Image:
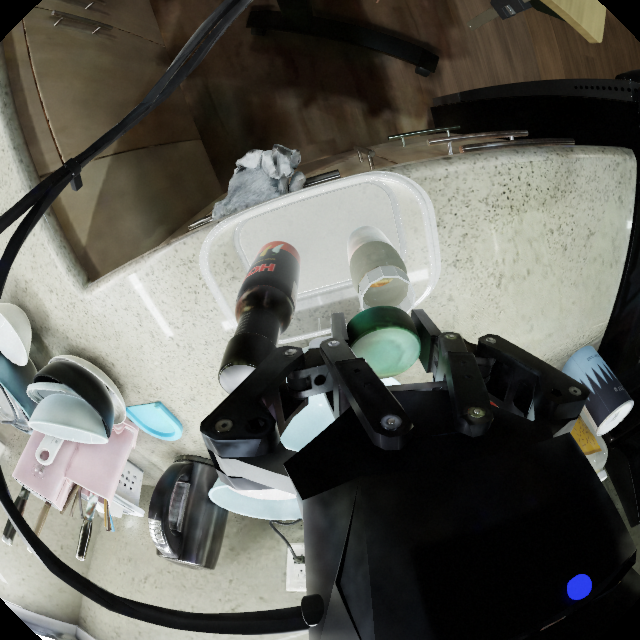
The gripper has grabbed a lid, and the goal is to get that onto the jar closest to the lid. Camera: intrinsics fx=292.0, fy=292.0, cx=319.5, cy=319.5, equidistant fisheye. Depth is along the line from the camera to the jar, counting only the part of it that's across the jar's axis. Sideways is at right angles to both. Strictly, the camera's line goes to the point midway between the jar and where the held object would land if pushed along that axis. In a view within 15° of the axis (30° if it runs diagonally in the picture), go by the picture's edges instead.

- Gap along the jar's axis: 27.2 mm
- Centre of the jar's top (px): x=388, y=300
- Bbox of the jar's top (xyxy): [360, 275, 415, 323]
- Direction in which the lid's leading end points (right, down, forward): [-0.01, -0.63, 0.78]
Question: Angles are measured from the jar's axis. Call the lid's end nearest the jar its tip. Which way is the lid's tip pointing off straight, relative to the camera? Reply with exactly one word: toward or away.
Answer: toward
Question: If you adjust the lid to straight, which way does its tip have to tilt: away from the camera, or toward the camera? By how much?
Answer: Away from the camera, 3 degrees
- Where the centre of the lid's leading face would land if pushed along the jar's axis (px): x=372, y=307
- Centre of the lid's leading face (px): x=378, y=334
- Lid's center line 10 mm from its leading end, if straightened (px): x=381, y=345
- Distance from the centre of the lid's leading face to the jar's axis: 11.7 mm
